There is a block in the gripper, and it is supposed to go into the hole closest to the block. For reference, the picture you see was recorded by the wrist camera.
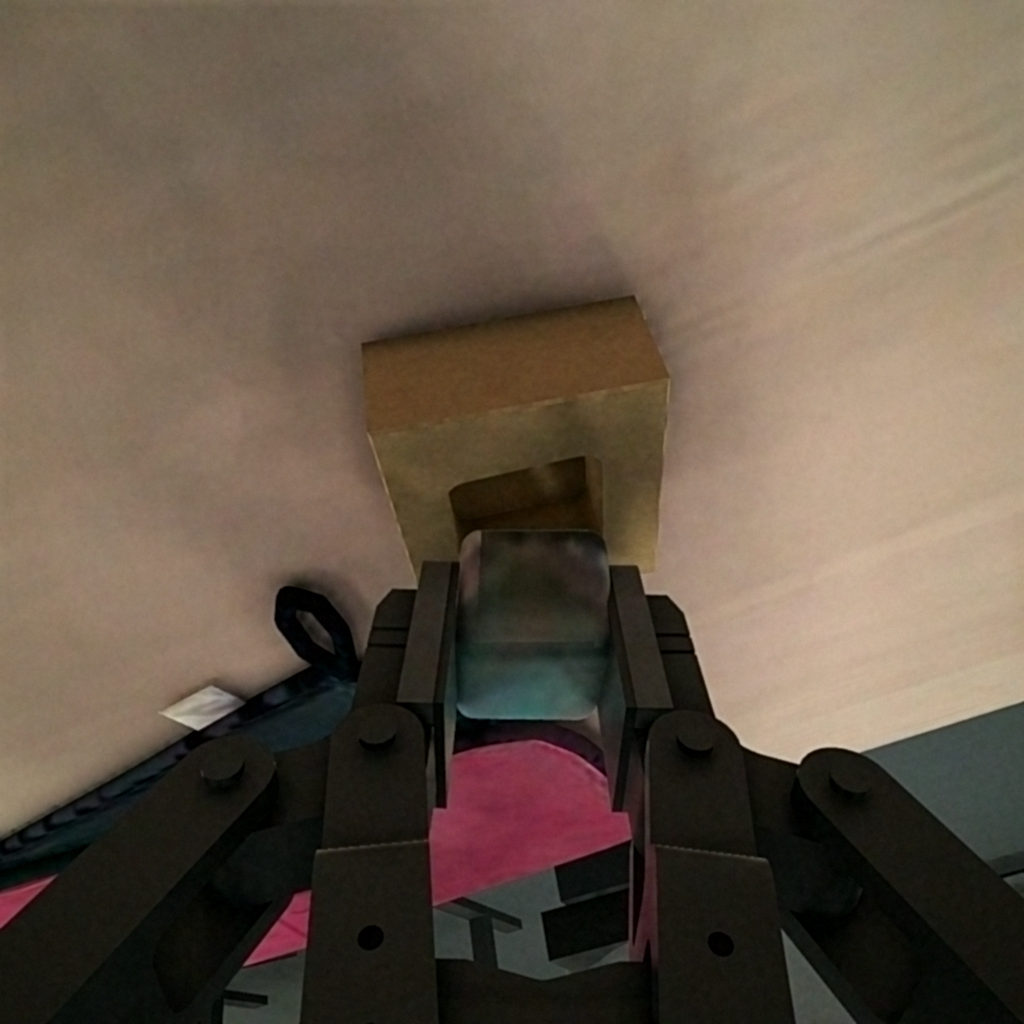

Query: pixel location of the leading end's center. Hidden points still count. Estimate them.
(529, 566)
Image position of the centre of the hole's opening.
(528, 521)
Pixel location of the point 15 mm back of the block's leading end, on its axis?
(530, 635)
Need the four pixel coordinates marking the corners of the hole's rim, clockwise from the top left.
(439, 481), (602, 452), (603, 555), (463, 581)
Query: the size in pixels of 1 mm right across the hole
5.5
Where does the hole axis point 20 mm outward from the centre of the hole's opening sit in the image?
(548, 612)
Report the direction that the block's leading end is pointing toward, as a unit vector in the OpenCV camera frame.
[0.01, -0.76, 0.65]
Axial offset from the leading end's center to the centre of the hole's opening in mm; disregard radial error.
4.6 mm
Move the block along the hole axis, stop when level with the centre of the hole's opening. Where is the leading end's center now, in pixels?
(525, 547)
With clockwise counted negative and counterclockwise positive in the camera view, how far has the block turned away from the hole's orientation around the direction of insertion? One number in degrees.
-8°
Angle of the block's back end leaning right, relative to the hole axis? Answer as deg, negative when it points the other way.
-10
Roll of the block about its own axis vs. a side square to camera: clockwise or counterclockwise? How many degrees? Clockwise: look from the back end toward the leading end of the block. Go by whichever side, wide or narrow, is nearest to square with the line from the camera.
4° clockwise
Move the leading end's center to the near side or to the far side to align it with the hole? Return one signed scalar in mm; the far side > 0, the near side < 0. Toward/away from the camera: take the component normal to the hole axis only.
-7.6
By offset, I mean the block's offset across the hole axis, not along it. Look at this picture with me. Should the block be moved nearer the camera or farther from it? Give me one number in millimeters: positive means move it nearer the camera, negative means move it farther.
+7.6 mm
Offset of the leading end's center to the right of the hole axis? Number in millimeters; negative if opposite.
-1.5
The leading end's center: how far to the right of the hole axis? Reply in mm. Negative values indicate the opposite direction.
-1.5
